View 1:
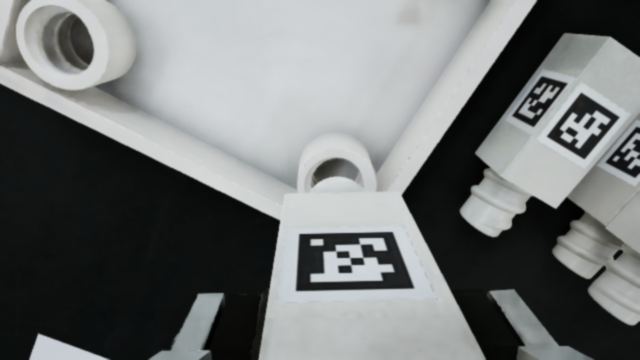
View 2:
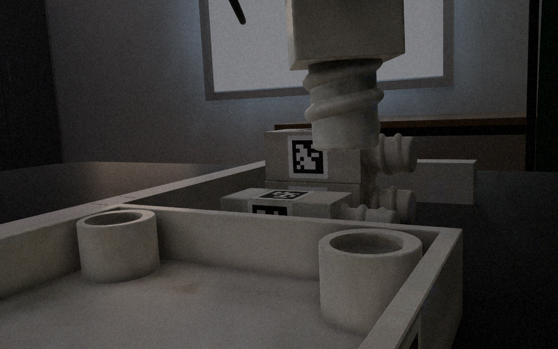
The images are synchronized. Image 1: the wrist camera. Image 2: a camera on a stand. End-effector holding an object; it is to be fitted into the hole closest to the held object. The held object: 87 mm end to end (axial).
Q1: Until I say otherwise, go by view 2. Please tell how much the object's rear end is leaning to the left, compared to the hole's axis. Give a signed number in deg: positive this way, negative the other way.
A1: 1.1

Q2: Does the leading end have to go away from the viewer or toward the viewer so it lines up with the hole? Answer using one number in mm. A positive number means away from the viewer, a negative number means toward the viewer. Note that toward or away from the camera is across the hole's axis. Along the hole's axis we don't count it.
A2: 1.6

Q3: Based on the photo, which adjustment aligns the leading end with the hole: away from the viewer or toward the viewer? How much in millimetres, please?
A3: 1.6 mm away

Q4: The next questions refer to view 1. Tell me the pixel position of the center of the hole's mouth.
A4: (334, 185)

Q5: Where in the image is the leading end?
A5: (336, 203)

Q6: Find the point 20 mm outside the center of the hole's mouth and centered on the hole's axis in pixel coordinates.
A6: (336, 206)

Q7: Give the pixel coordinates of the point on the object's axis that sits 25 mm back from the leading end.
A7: (341, 241)

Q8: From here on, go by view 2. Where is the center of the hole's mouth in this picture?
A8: (366, 242)

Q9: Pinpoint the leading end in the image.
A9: (345, 148)

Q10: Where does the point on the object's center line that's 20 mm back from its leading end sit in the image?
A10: (342, 82)

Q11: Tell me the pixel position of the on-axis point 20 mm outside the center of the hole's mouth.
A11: (365, 179)

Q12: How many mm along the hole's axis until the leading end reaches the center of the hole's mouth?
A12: 30.1 mm

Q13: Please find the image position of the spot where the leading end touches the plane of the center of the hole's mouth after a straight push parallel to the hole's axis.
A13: (348, 243)

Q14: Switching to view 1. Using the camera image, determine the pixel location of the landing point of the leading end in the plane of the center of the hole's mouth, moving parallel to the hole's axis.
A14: (333, 171)

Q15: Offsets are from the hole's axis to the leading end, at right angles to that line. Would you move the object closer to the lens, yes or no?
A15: No

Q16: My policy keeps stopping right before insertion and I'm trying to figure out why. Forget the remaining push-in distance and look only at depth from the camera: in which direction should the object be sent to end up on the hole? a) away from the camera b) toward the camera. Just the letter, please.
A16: a
